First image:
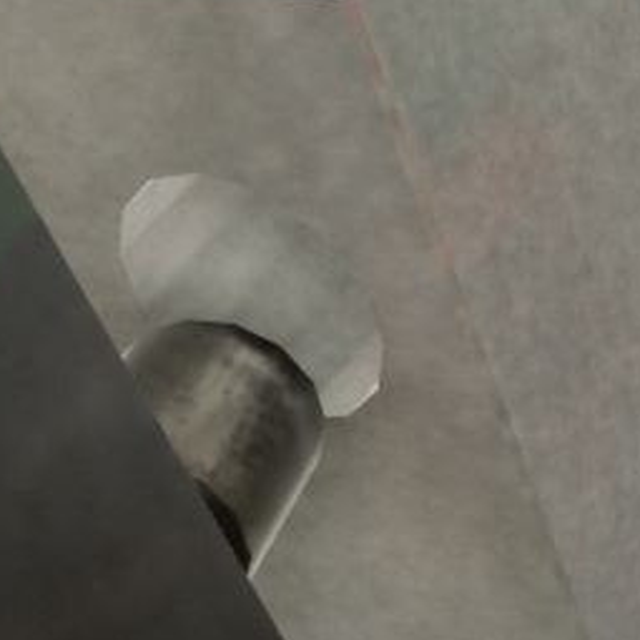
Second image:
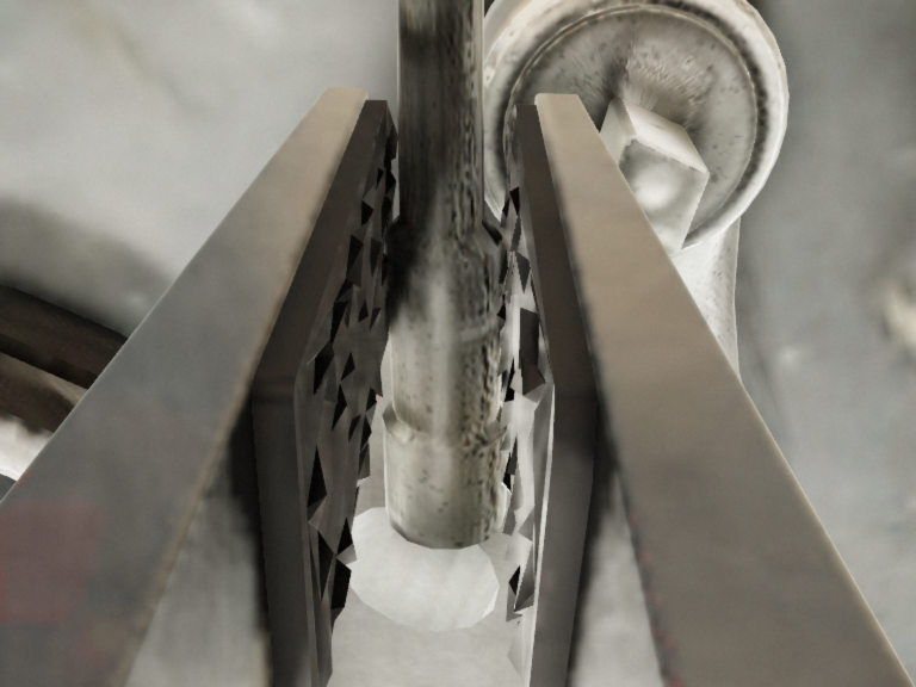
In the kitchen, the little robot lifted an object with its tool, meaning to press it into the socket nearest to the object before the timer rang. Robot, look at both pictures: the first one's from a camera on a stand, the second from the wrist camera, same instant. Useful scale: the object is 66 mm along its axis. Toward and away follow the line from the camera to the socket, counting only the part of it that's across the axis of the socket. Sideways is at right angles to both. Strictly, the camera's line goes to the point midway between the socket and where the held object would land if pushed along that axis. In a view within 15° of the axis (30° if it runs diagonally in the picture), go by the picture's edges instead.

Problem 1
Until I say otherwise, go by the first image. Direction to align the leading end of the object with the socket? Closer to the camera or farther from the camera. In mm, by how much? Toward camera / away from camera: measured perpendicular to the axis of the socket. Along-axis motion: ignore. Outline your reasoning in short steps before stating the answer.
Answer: The first image: leading end at [217, 409], socket at [248, 297]
The second image: leading end at [445, 510], socket at [418, 565]
Let g be the gap along the axis, d the offset away from the first image's camera, and s the offset to the right in the first image
s ≈ 3.1 mm
In the first image it looks 6.0 mm out along the axis: 0.82 g + 0.57 d = 6.0
In the second image it looks 0.2 mm across the axis (right is positive): 0.74 d - 0.68 s = 0.2
Solving: g = 5.1 mm, d = 3.1 mm
So: 3.1 mm closer
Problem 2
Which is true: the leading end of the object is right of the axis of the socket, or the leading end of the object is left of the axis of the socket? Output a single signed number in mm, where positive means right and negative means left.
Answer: 3.1
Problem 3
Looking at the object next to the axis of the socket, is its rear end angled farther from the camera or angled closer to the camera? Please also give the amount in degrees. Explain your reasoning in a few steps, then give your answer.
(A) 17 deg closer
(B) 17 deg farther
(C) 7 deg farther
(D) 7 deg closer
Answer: If it were straight, the object would be seen about 57° from end-on
It's seen about 40° from end-on
Its rear end leans 57 - 40 = 17° closer to the camera, so its leading end points farther from the camera
So: A
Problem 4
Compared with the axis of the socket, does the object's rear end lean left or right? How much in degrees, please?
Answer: 8 deg right
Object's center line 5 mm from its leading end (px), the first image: [189, 456]
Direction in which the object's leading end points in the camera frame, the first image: [0.31, -0.50, 0.81]
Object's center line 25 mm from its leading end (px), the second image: [444, 324]
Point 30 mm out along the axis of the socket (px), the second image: [515, 353]
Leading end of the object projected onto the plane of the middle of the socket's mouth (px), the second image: [431, 541]
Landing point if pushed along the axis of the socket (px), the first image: [266, 356]
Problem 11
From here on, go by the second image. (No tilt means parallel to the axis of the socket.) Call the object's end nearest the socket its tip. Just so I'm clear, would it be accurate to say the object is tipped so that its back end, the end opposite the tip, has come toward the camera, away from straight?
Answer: Yes
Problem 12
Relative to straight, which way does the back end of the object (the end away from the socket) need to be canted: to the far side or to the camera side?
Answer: Far side
